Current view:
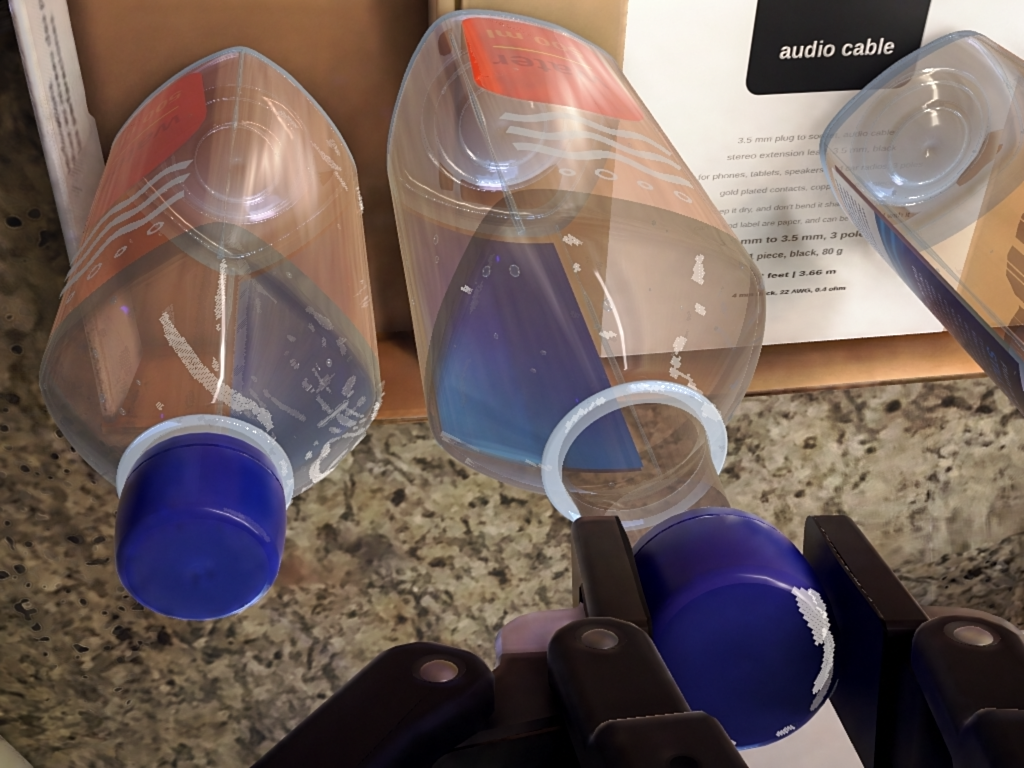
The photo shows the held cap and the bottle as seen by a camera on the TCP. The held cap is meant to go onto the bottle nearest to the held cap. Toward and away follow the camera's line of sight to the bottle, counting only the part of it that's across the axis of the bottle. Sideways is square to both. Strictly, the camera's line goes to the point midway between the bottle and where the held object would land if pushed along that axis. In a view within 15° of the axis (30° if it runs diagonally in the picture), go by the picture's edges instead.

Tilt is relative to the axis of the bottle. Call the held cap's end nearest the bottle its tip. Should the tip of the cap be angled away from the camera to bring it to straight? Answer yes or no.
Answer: no
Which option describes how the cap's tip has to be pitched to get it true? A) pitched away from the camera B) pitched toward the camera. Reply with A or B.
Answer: B
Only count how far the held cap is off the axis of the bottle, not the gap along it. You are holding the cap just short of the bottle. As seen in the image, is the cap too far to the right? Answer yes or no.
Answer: Yes
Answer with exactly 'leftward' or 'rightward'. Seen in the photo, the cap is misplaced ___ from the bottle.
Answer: rightward
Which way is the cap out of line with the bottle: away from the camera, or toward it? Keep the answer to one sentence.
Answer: It is out of line away from the camera.
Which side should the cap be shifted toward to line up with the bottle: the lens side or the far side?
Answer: the lens side
